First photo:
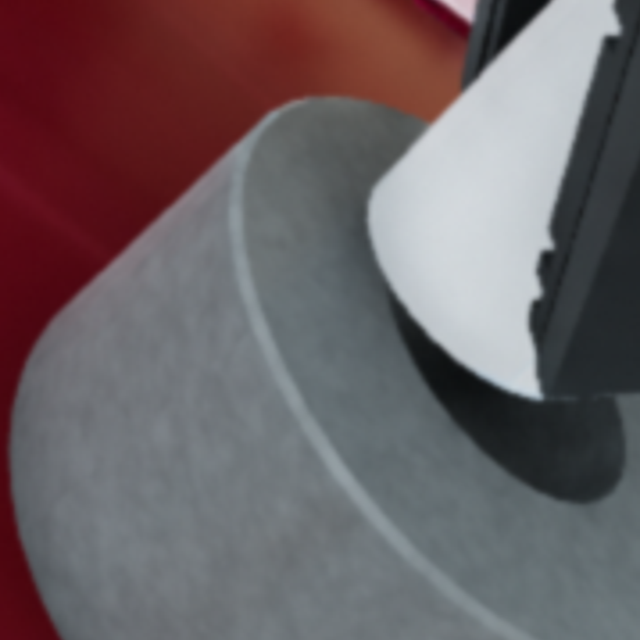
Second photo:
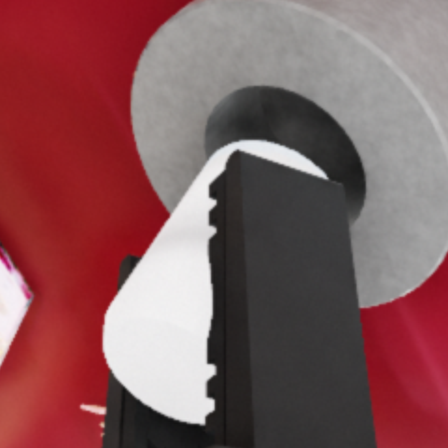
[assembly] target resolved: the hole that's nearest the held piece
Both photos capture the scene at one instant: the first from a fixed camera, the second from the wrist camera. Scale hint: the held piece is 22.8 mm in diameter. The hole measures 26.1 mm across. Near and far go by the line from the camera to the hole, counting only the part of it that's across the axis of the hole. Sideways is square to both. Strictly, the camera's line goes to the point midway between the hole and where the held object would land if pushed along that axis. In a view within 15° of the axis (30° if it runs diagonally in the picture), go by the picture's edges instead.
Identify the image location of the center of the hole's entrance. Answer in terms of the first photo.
(511, 352)

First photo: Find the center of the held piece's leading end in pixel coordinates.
(487, 278)

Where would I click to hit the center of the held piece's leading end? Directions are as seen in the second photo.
(272, 204)

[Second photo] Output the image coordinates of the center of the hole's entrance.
(282, 167)

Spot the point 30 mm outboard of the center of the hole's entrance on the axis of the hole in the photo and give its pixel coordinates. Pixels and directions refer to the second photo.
(168, 300)

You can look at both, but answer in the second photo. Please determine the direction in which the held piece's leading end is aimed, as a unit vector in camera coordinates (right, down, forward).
[0.35, -0.60, 0.72]

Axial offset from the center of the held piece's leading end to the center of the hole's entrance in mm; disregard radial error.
1.6 mm

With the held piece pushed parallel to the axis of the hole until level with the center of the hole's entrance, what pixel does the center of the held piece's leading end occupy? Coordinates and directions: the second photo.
(277, 198)

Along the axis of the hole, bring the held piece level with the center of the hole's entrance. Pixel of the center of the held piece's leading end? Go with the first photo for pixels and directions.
(473, 290)

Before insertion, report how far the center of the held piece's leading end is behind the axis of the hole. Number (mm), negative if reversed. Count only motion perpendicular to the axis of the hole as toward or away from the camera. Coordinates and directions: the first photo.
+1.6

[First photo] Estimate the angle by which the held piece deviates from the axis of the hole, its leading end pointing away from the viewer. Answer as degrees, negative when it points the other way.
+5

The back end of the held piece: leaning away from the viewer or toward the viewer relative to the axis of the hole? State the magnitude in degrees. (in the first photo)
5 deg toward

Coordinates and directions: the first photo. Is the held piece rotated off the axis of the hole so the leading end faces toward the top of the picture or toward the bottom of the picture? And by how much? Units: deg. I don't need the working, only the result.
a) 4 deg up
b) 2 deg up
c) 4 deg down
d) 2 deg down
c

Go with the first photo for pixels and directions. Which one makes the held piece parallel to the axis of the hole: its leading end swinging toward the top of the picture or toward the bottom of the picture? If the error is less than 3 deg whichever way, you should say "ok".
Up
